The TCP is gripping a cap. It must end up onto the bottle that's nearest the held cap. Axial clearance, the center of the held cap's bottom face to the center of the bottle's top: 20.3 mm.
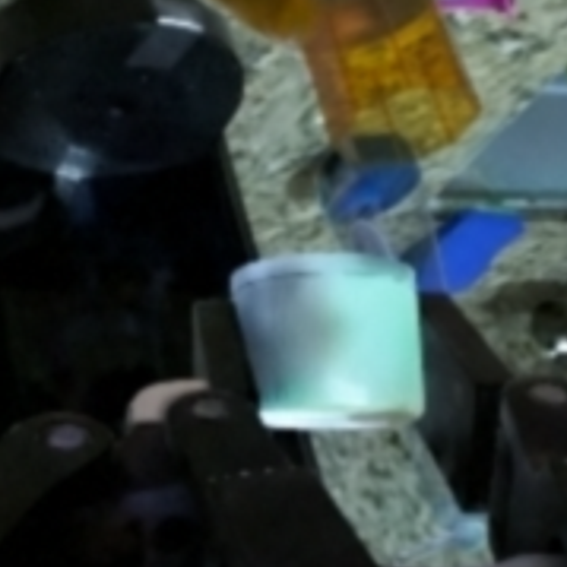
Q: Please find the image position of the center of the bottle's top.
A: (406, 127)
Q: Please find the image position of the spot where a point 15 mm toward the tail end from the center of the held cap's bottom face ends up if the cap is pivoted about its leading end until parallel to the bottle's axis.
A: (342, 356)
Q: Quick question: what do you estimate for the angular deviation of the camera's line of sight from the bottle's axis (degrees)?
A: 60
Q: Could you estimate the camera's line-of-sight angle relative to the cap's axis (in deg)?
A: 75
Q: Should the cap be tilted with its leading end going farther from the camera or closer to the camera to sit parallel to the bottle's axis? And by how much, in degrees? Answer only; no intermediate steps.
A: 6° farther
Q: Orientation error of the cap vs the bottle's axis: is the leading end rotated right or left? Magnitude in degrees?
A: 13° right
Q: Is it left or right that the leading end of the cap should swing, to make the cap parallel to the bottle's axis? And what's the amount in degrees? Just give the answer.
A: 13° left
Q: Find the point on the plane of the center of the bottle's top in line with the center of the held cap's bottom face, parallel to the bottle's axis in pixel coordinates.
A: (295, 178)
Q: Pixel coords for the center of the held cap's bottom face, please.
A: (321, 276)
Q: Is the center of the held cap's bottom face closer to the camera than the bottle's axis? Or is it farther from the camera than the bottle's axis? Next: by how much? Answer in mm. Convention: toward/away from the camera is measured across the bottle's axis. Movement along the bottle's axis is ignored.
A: 6 mm farther
